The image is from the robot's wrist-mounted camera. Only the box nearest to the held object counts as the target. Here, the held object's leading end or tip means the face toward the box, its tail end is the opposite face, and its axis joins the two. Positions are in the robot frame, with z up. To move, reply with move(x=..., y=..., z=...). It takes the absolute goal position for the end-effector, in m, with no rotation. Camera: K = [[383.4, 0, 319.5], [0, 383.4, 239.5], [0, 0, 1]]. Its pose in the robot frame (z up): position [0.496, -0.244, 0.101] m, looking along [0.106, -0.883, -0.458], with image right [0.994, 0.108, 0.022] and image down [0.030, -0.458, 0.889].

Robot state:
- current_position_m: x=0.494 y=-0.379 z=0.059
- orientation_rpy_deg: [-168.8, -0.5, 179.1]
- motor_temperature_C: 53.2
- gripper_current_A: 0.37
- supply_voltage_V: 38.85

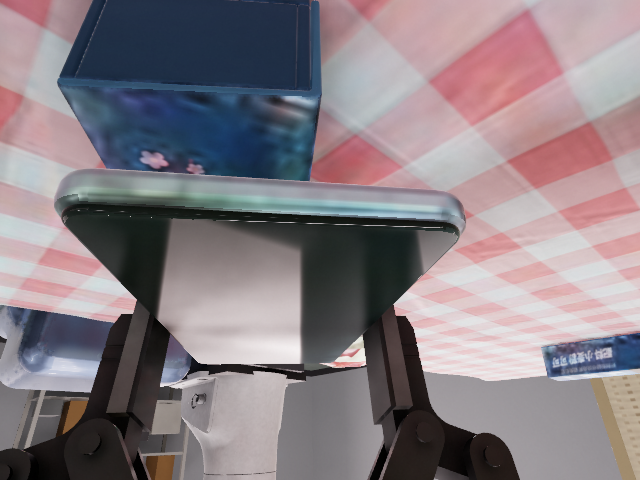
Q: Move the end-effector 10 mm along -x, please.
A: move(x=0.484, y=-0.379, z=0.059)
